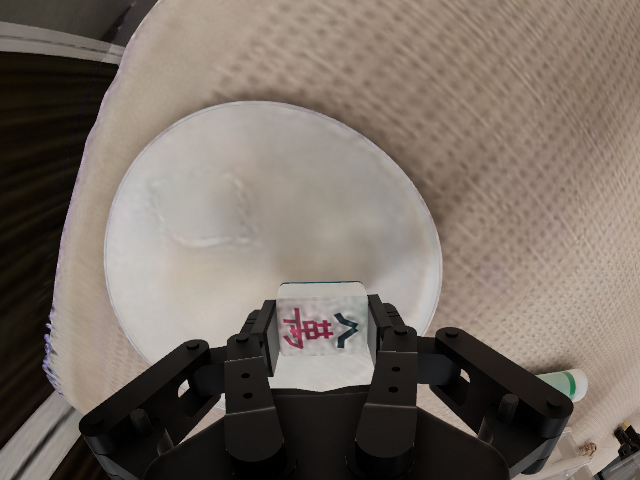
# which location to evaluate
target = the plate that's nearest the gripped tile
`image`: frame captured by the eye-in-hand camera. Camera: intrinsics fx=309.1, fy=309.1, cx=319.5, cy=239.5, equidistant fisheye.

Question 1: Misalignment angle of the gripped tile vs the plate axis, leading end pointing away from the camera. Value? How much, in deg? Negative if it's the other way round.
+7
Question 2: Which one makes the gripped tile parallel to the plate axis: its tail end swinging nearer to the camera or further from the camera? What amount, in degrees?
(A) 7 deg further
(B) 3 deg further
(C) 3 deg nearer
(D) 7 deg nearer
A
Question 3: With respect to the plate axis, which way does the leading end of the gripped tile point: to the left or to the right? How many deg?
1 deg right
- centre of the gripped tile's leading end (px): [322, 310]
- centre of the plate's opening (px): [258, 284]
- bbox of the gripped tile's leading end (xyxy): [279, 279, 364, 337]
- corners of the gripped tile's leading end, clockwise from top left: [279, 281], [364, 279], [361, 335], [283, 337]
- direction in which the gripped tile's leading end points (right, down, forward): [-0.01, -0.26, 0.96]
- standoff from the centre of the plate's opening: 17 mm
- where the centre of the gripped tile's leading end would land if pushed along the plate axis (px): [321, 292]
